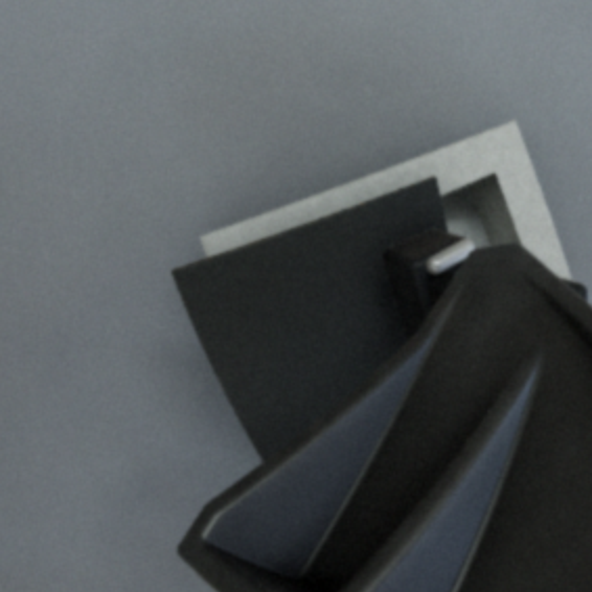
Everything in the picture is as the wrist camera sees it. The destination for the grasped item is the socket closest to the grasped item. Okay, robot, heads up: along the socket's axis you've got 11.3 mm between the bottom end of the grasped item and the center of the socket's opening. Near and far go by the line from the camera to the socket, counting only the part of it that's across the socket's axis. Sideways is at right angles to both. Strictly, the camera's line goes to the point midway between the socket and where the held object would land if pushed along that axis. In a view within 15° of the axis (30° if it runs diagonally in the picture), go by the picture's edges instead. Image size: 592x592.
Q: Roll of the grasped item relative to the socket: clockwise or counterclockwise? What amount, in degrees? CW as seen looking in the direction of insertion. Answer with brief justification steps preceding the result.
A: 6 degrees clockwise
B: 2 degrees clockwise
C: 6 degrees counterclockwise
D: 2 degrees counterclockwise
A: Across its leading end, its midline runs from (218, 380) to (454, 273)
Matched to the socket, that would run from (220, 384) to (453, 269)
So it's rolled about 2° clockwise
=> B
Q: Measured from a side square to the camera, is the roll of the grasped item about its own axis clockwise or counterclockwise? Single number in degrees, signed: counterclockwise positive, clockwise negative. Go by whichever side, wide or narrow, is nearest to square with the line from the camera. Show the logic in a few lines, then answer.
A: Across its leading end, its midline runs from (218, 380) to (454, 273)
Square to the camera, that would run from (256, 422) to (432, 228)
So it's rolled about 27° clockwise
=> -27
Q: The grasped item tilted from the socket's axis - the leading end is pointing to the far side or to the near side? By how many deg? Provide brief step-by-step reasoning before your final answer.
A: If it were straight, the grasped item would be seen about 18° from end-on
It's seen about 33° from end-on
Its rear end leans 33 - 18 = 15° to the far side, so its leading end points to the near side
=> near side, 15 degrees
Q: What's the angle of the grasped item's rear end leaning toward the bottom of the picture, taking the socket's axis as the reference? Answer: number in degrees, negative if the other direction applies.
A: 3
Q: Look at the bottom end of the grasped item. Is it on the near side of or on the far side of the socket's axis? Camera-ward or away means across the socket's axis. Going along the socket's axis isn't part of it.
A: near side
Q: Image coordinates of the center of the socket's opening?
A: (434, 307)
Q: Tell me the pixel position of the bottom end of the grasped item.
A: (345, 326)
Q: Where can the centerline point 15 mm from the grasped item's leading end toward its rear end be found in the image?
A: (372, 349)
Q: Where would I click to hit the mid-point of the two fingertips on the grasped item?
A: (526, 294)
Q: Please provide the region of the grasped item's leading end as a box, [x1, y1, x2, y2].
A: [170, 175, 471, 463]
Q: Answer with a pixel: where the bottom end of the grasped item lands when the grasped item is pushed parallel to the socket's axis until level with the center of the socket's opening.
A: (336, 318)
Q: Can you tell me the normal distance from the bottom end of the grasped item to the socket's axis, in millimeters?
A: 29.8 mm
